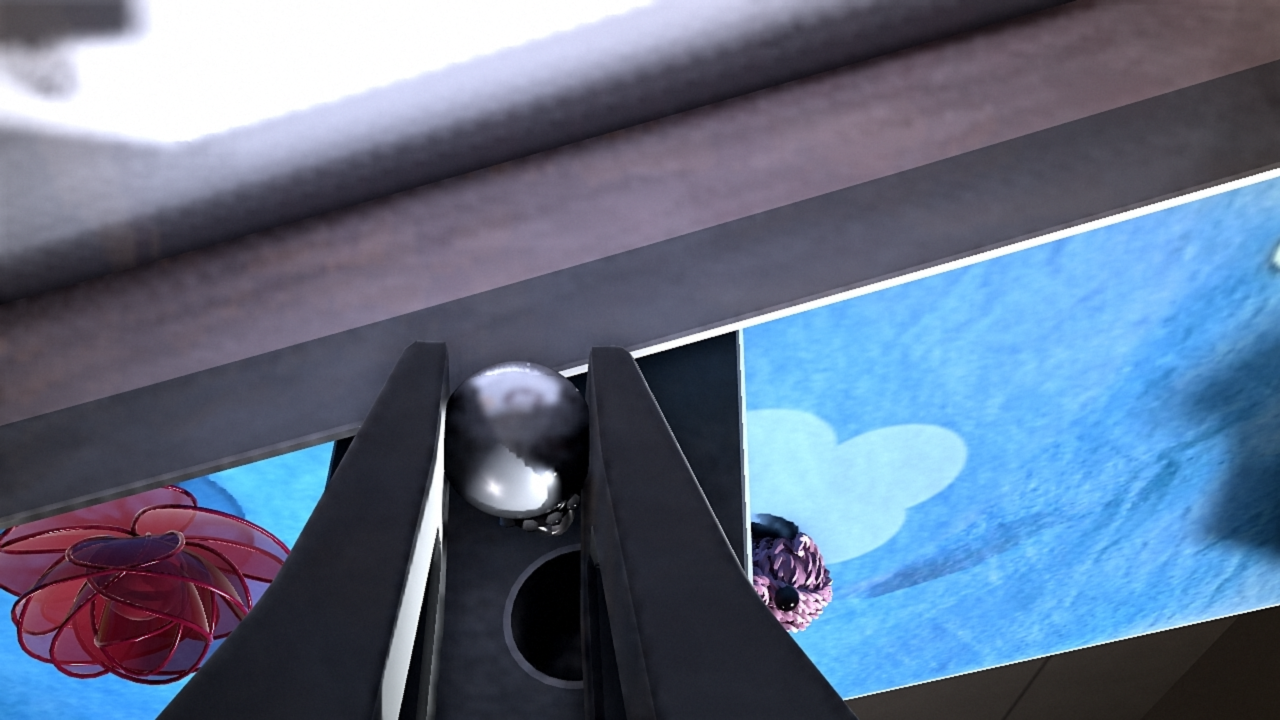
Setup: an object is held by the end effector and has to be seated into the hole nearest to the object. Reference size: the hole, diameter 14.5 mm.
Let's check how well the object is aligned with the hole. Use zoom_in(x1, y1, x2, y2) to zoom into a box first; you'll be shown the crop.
zoom_in(360, 240, 840, 720)
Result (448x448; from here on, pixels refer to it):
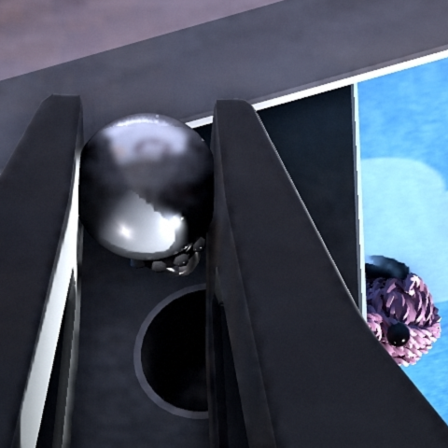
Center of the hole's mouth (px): [205, 348]
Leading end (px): [181, 273]
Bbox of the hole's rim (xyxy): [141, 289, 271, 411]
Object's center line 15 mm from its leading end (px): [149, 192]
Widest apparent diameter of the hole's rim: 133 px
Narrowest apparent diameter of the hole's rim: 118 px
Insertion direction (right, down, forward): [0.12, 0.60, 0.79]
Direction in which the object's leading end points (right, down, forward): [0.14, 0.60, 0.78]
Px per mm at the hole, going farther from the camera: 8.3
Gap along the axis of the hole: 1.21 cm
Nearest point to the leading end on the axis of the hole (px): [187, 296]
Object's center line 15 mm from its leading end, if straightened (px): [153, 193]
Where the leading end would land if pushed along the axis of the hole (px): [200, 326]
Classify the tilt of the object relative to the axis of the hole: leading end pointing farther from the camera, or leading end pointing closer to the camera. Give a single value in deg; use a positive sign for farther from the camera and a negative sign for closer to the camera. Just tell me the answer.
-1
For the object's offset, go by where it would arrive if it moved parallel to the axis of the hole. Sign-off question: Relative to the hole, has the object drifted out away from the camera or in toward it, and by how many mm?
Out away from the camera, 2.8 mm
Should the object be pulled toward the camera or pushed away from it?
pulled
